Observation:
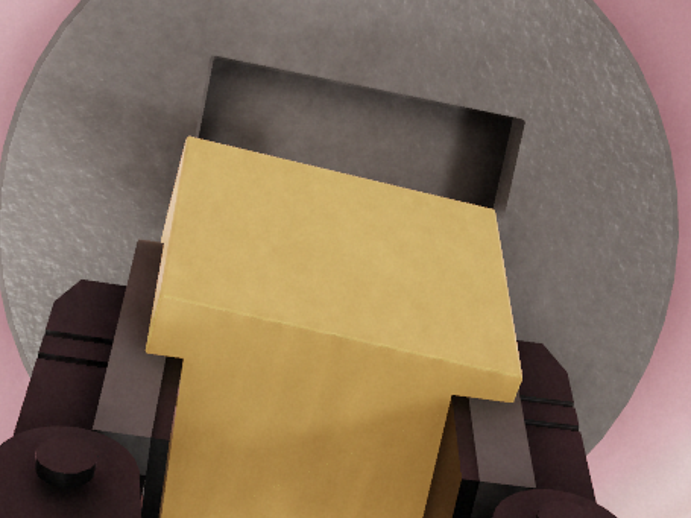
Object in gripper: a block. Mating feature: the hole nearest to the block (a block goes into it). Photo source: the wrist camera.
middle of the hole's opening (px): (338, 236)
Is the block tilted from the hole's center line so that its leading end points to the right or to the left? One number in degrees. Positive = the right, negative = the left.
1
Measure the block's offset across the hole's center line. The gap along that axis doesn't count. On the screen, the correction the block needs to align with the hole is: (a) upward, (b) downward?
(a) upward
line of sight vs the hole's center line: 8°
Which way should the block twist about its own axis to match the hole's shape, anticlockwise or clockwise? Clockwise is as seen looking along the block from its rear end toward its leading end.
anticlockwise
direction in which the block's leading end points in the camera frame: [0.00, -0.51, 0.86]
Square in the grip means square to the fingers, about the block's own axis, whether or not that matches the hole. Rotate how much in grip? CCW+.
+6°
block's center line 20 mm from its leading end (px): (302, 398)
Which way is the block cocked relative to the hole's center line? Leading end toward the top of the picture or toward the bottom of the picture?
up
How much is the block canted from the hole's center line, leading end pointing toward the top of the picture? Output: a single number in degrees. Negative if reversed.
21
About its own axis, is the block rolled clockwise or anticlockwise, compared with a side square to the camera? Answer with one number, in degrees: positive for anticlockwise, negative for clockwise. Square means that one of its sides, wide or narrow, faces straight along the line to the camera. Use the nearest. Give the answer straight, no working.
-13
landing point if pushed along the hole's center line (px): (304, 265)
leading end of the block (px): (305, 297)
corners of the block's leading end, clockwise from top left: (187, 134), (495, 208), (412, 444), (125, 380)
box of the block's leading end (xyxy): [125, 134, 495, 444]
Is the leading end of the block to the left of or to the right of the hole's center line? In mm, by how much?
4.2 mm left
